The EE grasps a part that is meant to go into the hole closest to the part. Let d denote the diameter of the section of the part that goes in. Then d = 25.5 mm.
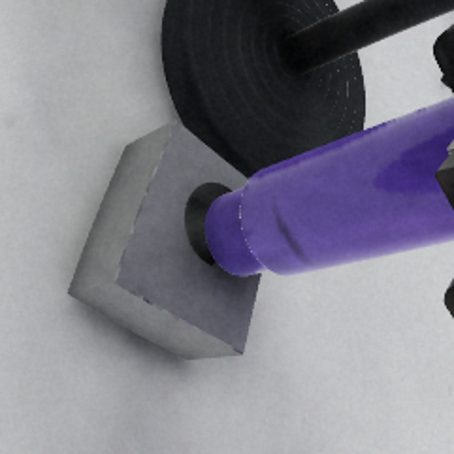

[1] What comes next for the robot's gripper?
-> Move the part 4 mm toward the top of the picture and 1 mm to the near side. Then push it straight in.
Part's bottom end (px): (235, 235)
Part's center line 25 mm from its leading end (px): (290, 218)
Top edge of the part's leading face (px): (223, 194)
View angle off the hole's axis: 40 degrees
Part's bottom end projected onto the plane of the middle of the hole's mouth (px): (226, 237)
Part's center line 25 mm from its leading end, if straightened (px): (290, 219)
